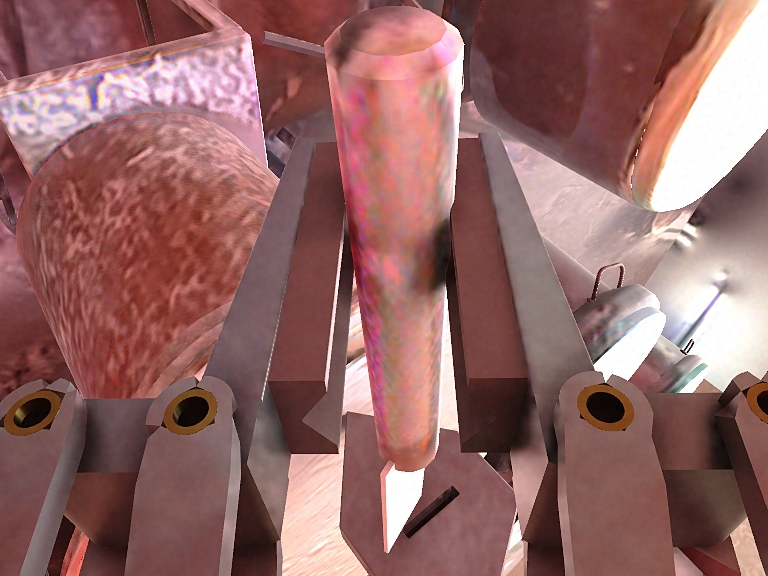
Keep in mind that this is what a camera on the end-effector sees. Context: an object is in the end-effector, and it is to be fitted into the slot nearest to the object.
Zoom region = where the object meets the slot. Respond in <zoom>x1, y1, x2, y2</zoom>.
<zoom>310, 386, 500, 576</zoom>
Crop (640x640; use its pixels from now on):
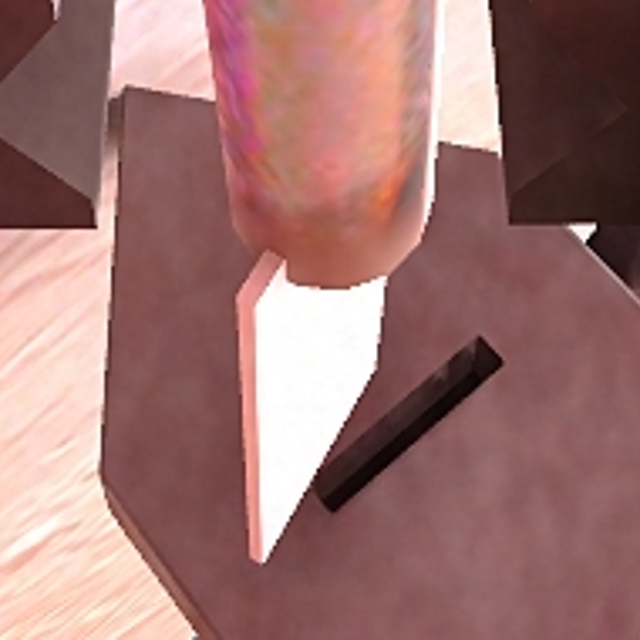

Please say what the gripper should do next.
Roll the object 19° clockwise, as seen from its tail end. Shift the object 13 mm to the right and 10 mm further from the camera. Then slide it straight in.

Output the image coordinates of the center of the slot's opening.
[407, 421]

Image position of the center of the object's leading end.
[314, 458]

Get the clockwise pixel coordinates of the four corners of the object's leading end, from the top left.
[363, 359], [375, 367], [262, 565], [249, 556]

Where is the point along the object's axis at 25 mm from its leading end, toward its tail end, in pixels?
[314, 398]

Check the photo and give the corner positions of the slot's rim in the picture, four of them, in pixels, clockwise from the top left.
[305, 482], [479, 333], [505, 363], [331, 515]

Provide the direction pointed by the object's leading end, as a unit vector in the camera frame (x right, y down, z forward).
[0.03, 0.63, 0.78]

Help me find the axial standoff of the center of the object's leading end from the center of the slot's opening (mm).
13

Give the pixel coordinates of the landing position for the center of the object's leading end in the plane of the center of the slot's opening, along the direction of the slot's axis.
[314, 489]
